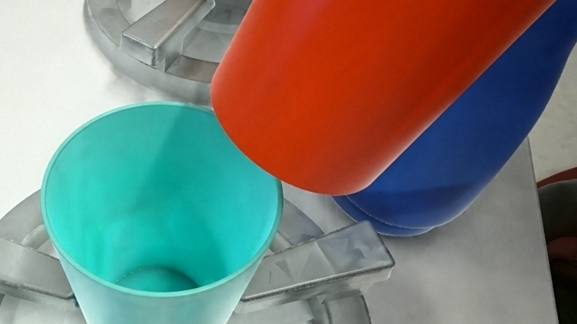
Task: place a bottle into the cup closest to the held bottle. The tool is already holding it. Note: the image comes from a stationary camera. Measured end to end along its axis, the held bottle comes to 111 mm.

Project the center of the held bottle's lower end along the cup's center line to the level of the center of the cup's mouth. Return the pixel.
x=282, y=162
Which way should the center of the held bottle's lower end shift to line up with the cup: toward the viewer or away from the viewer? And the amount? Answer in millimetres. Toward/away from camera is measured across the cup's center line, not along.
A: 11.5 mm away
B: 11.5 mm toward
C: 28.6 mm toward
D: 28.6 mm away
B
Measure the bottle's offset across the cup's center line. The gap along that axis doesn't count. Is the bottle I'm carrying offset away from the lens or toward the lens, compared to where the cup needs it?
It's offset away from the lens.
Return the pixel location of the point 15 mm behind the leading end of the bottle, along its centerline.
x=346, y=54
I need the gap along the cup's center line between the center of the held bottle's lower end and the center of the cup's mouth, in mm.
11.8
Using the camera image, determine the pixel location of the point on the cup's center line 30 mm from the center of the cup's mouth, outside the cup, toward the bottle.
x=165, y=67
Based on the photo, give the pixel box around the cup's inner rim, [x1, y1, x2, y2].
[45, 104, 277, 291]
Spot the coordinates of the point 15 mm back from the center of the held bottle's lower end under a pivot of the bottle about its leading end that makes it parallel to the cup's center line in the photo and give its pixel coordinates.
x=318, y=54
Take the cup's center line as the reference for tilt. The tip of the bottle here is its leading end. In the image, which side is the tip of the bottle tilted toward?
Left
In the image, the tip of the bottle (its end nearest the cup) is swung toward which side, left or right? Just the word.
left
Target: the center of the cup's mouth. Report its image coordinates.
x=160, y=188
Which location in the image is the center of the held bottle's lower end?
x=296, y=121
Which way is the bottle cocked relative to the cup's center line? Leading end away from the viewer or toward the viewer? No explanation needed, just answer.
Toward
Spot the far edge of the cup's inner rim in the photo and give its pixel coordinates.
x=182, y=105
